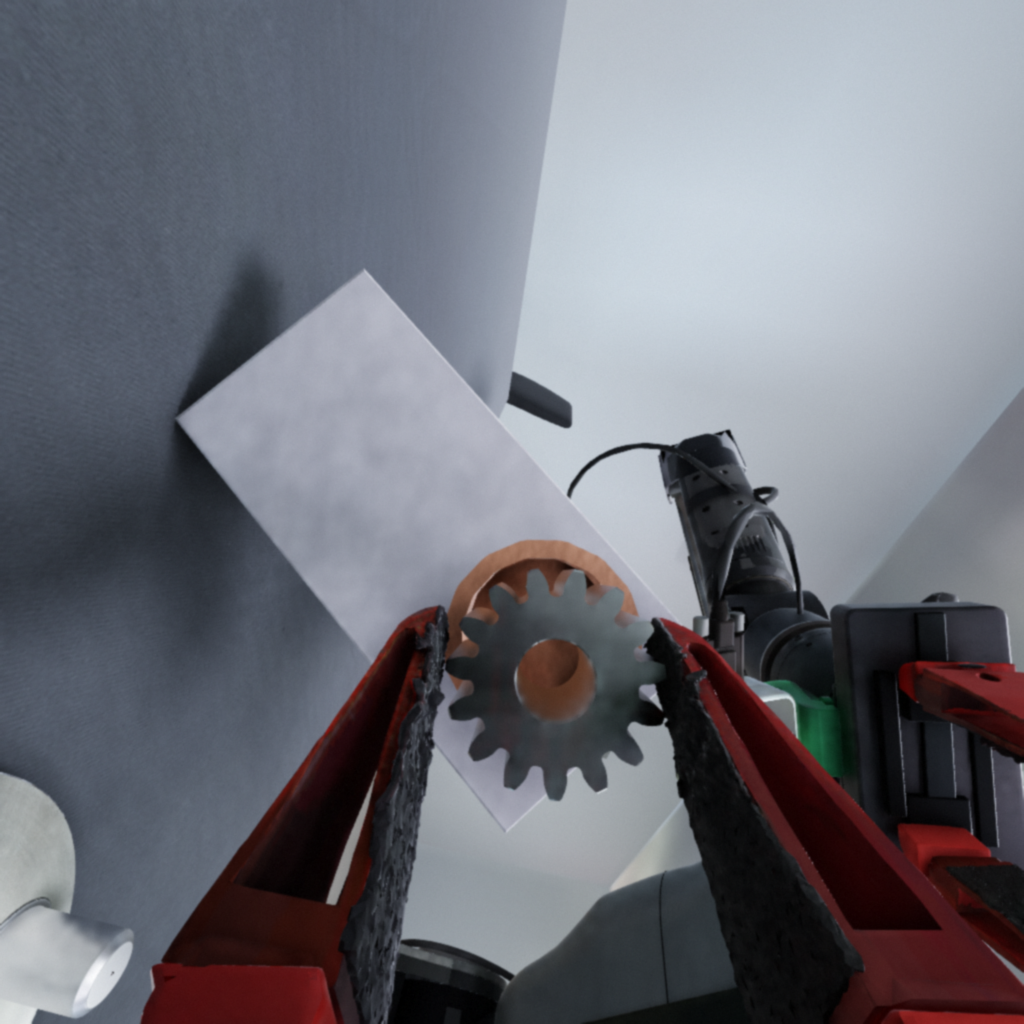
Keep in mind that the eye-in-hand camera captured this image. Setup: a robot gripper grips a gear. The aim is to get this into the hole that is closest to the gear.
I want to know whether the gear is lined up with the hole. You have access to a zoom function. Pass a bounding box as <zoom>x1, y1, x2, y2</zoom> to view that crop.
<zoom>350, 470, 690, 810</zoom>
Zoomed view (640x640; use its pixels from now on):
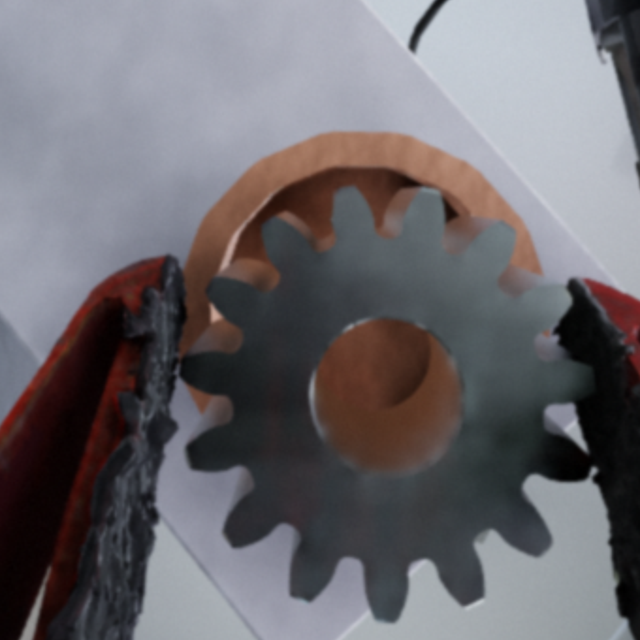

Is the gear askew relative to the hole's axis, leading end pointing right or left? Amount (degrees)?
0.4 degrees right

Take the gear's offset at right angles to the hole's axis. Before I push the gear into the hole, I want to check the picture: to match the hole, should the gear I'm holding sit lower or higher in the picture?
higher

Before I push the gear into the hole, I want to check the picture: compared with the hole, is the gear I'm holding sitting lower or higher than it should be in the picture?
lower

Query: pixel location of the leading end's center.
(372, 349)

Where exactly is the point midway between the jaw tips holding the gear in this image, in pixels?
(373, 316)

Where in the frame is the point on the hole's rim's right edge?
(516, 318)

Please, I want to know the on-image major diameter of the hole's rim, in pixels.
313

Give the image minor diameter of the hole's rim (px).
304

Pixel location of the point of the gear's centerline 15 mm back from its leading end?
(380, 374)

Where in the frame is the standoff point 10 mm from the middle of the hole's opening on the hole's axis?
(366, 331)

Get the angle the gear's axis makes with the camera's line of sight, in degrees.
10.6

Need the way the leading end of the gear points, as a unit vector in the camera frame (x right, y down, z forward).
[0.02, 0.14, 0.99]

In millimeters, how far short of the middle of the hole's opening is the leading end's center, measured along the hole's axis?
Can't tell exactly when looking along the axis: roughly 1 to 14 mm. A look from the side would settle it.

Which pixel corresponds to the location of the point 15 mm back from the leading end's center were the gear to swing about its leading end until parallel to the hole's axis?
(381, 377)

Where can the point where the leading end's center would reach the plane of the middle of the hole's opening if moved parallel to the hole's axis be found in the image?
(368, 334)
